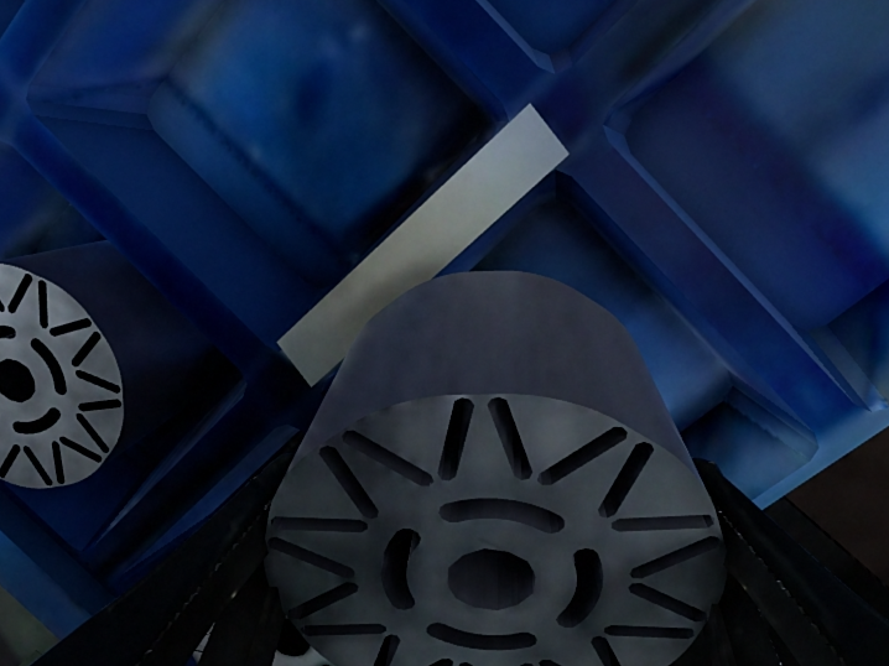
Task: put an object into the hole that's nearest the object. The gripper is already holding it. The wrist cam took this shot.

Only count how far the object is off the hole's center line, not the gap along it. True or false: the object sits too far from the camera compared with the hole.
False

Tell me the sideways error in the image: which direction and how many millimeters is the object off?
Left, 16 mm

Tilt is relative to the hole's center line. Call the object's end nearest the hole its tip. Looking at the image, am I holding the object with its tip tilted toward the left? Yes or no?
Yes

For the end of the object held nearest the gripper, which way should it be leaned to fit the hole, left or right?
left

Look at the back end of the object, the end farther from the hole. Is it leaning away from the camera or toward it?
Away

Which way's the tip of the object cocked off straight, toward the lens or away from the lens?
Toward

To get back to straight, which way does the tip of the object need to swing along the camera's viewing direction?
Away from the camera
